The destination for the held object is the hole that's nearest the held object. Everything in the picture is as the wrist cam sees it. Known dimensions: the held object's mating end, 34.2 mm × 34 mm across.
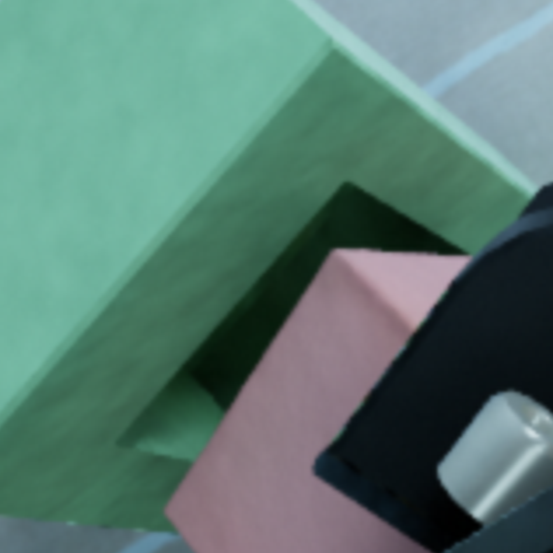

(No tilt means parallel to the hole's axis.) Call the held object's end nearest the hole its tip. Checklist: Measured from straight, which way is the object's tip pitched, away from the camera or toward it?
The tip is pitched 2° away from the camera.
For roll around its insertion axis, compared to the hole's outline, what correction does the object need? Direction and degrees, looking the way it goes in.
Clockwise 15°
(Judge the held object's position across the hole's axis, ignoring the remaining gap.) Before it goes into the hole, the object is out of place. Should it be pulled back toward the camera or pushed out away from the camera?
Pushed out
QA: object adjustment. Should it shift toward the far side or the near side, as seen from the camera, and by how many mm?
Far side, 1.7 mm
